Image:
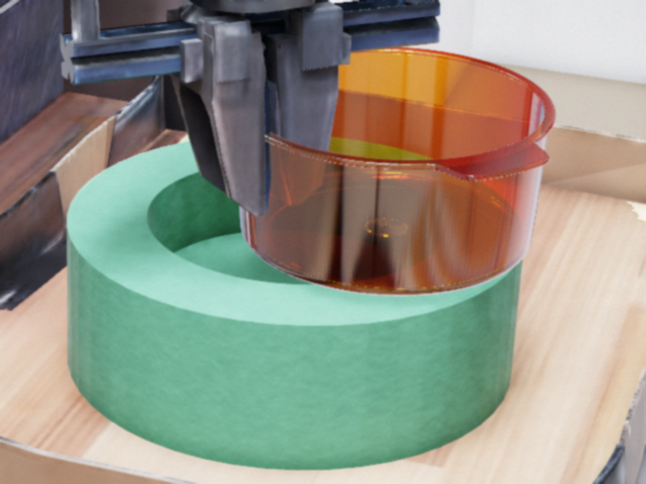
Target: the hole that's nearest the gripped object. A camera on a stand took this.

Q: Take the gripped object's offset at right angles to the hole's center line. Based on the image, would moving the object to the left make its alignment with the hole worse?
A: No
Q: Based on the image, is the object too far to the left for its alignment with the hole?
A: No
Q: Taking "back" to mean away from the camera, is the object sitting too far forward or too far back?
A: too far forward
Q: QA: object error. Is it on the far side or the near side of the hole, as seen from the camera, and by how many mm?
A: Near side, 12.2 mm
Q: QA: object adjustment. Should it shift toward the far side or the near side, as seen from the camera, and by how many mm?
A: Far side, 12.2 mm
